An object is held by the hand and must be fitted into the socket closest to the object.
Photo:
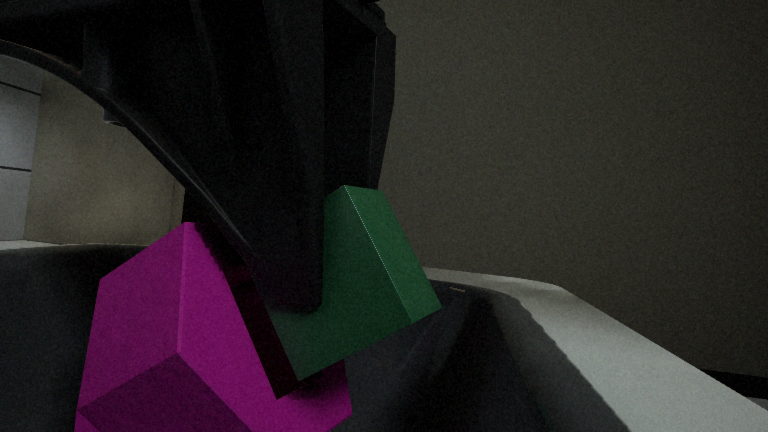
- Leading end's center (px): (293, 307)
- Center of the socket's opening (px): (275, 324)
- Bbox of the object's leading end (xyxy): [239, 247, 342, 381]
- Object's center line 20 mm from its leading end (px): (348, 276)
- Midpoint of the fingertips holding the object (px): (322, 298)
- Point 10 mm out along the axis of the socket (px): (302, 310)
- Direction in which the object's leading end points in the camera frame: [-0.81, 0.49, 0.32]
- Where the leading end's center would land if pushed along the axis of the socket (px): (272, 319)

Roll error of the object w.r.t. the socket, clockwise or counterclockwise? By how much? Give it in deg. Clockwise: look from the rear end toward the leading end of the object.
0.9° counterclockwise

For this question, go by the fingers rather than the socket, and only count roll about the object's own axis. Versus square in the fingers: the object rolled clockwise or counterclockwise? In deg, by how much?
0.2° clockwise

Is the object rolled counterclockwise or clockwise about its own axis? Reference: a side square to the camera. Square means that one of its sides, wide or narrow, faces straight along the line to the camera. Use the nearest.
Clockwise
